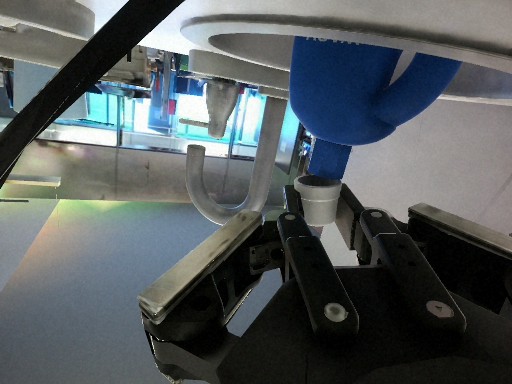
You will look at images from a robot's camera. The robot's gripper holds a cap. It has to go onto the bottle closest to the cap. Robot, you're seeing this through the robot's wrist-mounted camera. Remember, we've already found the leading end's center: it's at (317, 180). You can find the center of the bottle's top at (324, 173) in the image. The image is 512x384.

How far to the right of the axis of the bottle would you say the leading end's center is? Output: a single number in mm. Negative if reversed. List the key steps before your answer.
Leading end at (317, 180), bottle at (324, 173)
Gap along the axis ≈ 3.7 mm
Pushed straight on, it lands at (319, 173)
Its miss has a component of 4.9 px left
Scale that way ≈ 1.87 px/mm
Offset = 4.9 / 1.87 = 2.6 mm
Answer: -2.6
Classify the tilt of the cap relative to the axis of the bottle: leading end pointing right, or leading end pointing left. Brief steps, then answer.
Leading end at (317, 180)
20 mm back along its center line: (316, 214)
If it were straight, that would be at (309, 213)
The difference has a component of 7.0 px right
At about 1.79 px/mm, that's 7.0 / 1.79 = 3.9 mm
Its rear end leans asin(3.9 / 20) = 11° that way, so its leading end points left
Answer: Left
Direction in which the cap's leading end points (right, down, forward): [-0.02, -0.95, -0.32]
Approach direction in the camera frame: [0.18, -0.93, -0.33]
